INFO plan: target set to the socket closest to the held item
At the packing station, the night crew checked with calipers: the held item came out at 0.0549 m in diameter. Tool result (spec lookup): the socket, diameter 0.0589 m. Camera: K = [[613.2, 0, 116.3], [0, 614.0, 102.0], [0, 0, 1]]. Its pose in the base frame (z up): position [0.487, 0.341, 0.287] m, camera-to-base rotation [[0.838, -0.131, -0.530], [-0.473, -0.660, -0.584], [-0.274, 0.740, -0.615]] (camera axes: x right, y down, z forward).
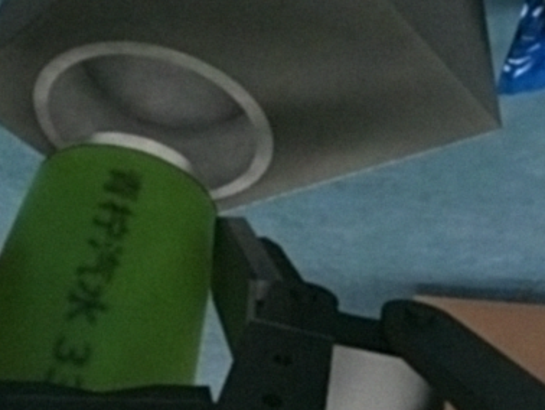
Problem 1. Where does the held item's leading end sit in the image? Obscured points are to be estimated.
[129, 188]

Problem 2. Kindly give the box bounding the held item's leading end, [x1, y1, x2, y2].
[50, 131, 213, 237]

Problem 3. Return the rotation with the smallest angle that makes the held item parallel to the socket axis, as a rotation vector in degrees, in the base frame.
[3, -4, 0]

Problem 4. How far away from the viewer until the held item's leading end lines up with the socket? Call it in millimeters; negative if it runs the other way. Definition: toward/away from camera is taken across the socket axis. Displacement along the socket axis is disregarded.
-21.0

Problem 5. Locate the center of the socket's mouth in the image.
[148, 131]

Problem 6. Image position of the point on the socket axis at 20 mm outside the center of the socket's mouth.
[129, 192]

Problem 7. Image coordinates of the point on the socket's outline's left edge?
[47, 99]

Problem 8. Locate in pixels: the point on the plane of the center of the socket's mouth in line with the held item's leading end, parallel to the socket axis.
[135, 170]

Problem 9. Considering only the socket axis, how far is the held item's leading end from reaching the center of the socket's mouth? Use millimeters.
6.5 mm

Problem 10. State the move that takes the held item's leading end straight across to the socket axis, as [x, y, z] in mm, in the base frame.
[13.0, 16.5, 0.0]

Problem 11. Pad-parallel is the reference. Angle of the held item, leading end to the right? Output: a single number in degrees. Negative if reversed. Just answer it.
14

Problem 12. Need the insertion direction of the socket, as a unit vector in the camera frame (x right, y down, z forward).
[0.27, -0.74, 0.61]

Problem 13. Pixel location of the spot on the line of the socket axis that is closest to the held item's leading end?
[142, 150]

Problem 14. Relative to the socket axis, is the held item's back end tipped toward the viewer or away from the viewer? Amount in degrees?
5° toward

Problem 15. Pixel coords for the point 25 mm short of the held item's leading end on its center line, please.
[108, 262]

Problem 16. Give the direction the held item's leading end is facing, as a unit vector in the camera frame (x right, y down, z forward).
[0.24, -0.69, 0.68]

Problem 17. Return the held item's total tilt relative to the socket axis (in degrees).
5
